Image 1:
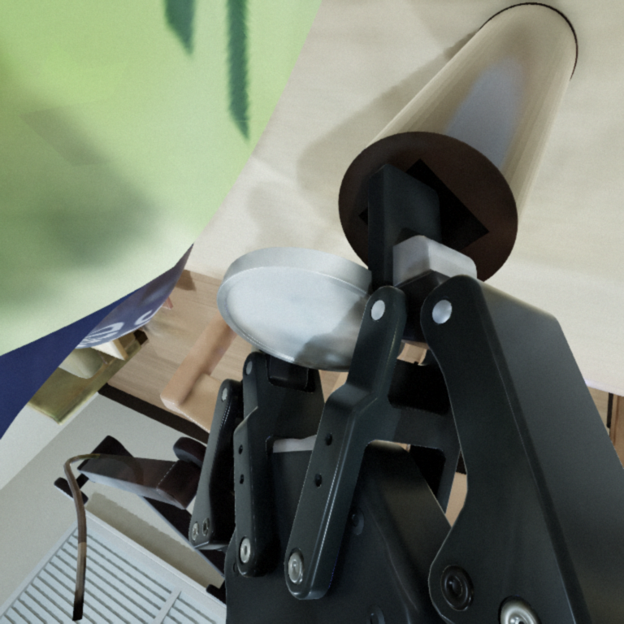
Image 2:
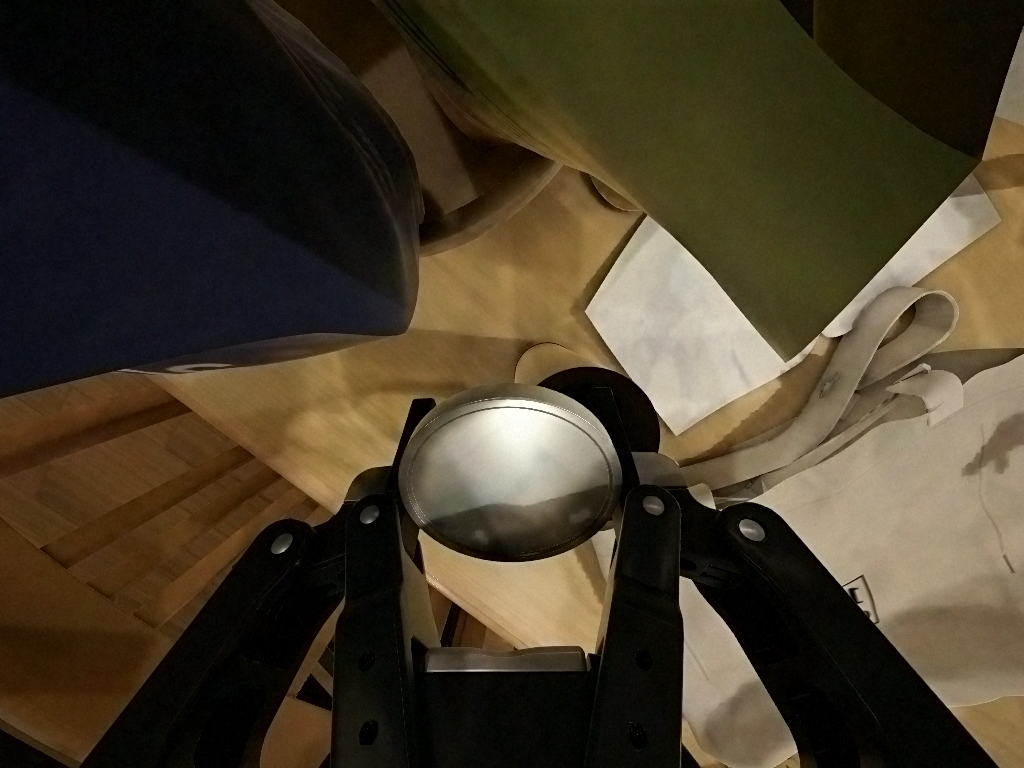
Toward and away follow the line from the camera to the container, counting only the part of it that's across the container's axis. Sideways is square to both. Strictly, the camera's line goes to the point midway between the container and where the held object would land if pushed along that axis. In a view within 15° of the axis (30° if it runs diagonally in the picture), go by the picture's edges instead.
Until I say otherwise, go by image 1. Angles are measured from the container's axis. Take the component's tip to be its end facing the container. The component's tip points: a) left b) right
a

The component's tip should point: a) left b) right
b

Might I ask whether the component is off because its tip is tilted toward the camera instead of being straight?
Yes

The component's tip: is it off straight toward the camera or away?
Toward, by 7°.

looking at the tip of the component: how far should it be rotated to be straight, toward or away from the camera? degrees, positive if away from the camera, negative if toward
+7°

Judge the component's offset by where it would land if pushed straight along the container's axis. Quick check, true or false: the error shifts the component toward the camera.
False

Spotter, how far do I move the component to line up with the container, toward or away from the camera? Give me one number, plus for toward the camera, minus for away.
+24 mm

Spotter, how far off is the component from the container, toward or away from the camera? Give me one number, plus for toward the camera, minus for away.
-24 mm

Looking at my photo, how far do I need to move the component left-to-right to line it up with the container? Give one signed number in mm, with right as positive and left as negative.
+12 mm
